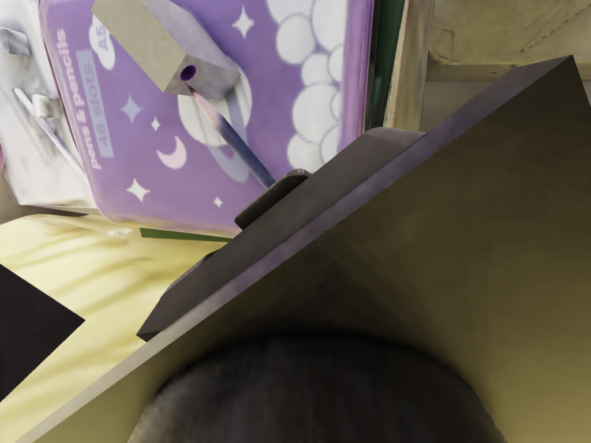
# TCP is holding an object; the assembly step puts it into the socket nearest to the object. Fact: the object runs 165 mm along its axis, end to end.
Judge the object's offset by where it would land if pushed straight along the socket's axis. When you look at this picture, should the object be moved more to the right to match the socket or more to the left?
right

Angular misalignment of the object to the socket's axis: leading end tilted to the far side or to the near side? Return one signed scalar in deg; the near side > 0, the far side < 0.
3

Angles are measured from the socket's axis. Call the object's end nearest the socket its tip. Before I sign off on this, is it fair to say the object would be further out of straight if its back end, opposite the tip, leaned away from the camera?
Yes
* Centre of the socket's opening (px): (188, 73)
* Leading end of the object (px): (185, 82)
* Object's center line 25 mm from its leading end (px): (221, 125)
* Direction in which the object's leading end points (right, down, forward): [-0.64, -0.75, -0.16]
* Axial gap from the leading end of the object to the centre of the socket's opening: 0.0019 m
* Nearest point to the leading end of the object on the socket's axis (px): (191, 76)
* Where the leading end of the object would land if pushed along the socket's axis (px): (182, 79)
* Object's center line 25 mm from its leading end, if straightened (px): (221, 124)
